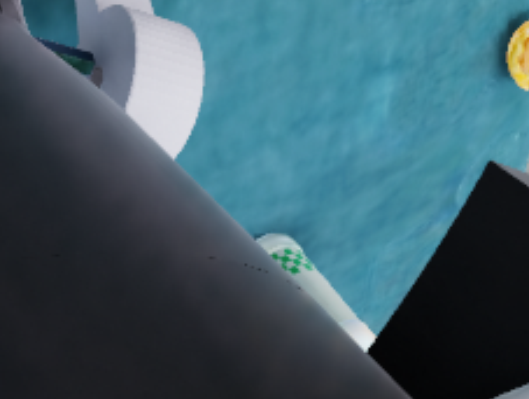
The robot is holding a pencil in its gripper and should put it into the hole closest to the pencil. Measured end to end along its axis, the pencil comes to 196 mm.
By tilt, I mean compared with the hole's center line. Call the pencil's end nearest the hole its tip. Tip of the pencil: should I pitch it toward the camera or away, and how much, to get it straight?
Toward, 9°
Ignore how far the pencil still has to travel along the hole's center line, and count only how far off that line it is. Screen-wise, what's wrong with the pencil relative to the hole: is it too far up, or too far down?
It's too far up on the screen.
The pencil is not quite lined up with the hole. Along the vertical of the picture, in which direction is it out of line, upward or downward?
Upward
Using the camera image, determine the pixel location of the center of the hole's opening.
(95, 81)
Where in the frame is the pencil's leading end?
(88, 64)
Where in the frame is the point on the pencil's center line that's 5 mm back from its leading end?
(75, 61)
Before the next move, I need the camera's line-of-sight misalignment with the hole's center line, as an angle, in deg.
66°
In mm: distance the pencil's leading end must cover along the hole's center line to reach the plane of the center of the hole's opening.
3.0 mm
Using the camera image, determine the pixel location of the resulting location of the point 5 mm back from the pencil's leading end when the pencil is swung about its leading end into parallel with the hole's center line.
(74, 61)
